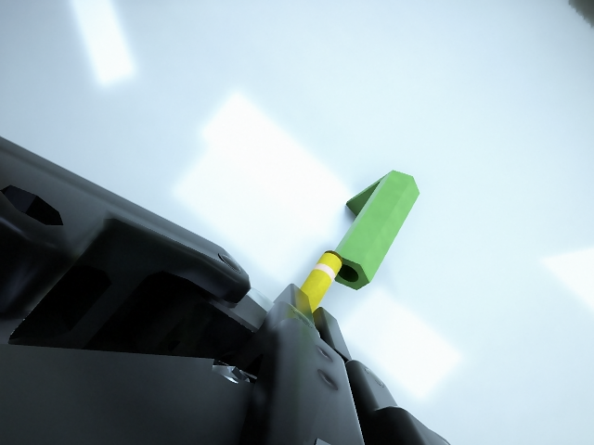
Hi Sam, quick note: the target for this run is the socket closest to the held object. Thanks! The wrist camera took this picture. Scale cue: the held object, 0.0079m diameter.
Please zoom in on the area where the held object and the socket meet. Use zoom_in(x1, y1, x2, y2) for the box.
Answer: zoom_in(270, 190, 390, 310)
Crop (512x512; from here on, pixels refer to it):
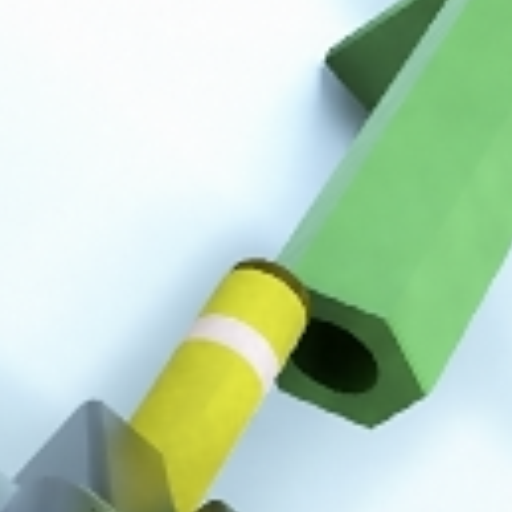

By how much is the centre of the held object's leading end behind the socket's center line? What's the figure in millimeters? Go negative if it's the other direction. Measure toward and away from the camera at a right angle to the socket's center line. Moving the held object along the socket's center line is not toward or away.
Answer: -6.7

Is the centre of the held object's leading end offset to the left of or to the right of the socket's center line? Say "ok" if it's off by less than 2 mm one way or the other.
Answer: left

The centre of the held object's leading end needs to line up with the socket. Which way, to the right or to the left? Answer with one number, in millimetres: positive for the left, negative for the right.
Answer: -7.1

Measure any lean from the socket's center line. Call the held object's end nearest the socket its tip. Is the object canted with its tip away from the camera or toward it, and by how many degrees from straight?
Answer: Tip away from the camera, 4°

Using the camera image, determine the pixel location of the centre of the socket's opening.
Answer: (330, 356)

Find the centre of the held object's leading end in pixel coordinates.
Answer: (271, 290)

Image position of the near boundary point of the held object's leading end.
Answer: (286, 264)

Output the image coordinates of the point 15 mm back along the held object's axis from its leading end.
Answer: (193, 415)

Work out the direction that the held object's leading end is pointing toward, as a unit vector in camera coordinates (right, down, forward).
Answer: [0.46, -0.59, 0.66]

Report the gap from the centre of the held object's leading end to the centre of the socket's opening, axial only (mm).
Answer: 2.4 mm

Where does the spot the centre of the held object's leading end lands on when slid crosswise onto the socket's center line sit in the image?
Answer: (319, 376)

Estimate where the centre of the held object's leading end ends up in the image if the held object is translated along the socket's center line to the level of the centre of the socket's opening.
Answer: (284, 271)
